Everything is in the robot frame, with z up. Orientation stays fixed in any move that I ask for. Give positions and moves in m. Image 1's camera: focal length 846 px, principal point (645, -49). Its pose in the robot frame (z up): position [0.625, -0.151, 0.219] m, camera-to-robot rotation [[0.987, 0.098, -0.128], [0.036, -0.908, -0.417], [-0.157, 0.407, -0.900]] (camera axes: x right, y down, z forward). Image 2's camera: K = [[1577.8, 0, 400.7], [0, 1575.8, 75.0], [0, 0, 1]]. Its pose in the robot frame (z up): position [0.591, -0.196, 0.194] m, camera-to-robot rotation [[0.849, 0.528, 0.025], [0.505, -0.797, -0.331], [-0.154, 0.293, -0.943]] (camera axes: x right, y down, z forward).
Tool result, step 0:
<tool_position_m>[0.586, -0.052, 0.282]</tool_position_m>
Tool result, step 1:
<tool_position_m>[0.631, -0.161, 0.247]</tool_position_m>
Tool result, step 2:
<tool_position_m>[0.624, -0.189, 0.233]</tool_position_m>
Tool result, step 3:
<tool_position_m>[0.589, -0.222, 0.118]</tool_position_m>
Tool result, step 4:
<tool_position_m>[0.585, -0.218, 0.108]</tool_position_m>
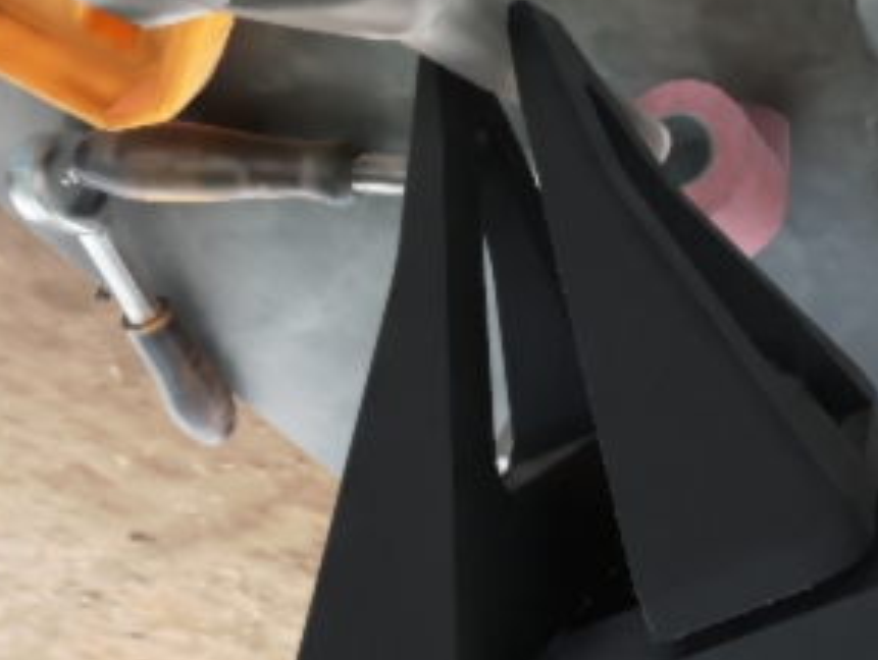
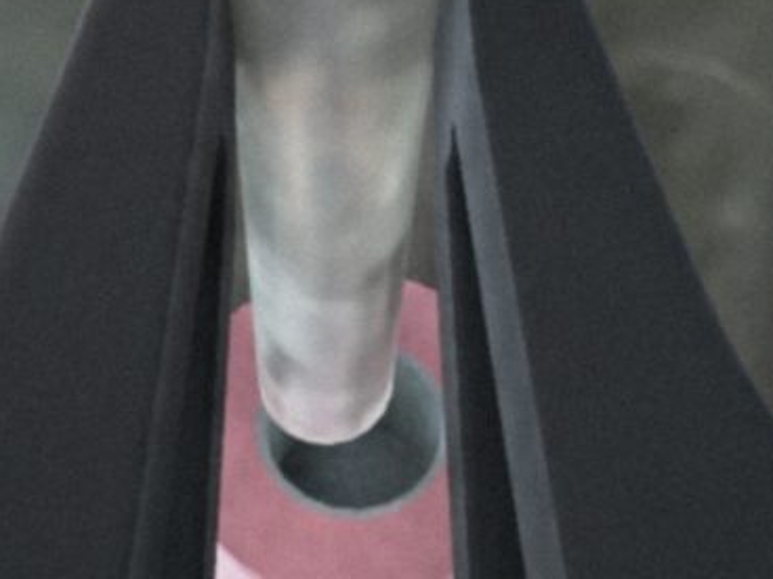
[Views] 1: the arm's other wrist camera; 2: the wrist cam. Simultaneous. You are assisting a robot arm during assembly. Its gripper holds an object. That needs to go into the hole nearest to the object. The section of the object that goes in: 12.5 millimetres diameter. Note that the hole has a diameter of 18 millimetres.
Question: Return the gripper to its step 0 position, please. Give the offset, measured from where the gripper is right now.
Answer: [0.001, 0.166, 0.174]
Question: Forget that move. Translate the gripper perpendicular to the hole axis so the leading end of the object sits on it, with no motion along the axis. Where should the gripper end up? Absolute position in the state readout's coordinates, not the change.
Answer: [0.586, -0.215, 0.105]
